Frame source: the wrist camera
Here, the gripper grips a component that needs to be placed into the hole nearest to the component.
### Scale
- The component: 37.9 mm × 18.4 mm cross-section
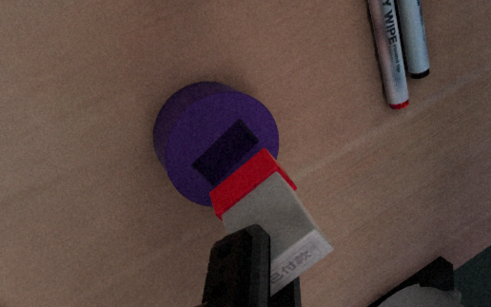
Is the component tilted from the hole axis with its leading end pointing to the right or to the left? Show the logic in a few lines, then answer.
Leading end at (246, 180)
50 mm back along its center line: (275, 240)
If it were straight, that would be at (295, 228)
The difference has a component of 19.0 px to the left
At about 2.19 px/mm, that's 19.0 / 2.19 = 8.7 mm
Its back end leans asin(8.7 / 50) = 10° that way, so its leading end points to the right
So: right
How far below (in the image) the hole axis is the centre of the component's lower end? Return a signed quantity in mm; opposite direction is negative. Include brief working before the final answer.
Leading end at (246, 180), hole at (225, 152)
Gap along the axis ≈ 34.9 mm
Pushed straight in, it lands at (223, 158)
Its miss has a component of 5.0 px toward the bottom of the picture
Scale that way ≈ 1.53 px/mm
Offset = 5.0 / 1.53 = 3.3 mm
So: 3.3
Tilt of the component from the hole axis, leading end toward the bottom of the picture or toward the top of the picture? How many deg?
up, 5°
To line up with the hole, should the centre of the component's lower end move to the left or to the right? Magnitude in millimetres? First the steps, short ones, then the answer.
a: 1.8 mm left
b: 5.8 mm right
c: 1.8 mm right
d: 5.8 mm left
Leading end at (246, 180), hole at (225, 152)
Gap along the axis ≈ 34.9 mm
Pushed straight in, it lands at (223, 158)
Its miss has a component of 2.8 px to the left
Scale that way ≈ 1.55 px/mm
Offset = 2.8 / 1.55 = 1.8 mm
So: c
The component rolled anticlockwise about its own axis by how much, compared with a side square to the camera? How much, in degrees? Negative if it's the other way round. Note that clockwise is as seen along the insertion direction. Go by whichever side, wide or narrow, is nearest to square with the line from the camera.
16
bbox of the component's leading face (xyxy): [208, 146, 283, 212]
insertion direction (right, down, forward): [-0.39, -0.37, 0.84]
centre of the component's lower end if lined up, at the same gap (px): (249, 174)
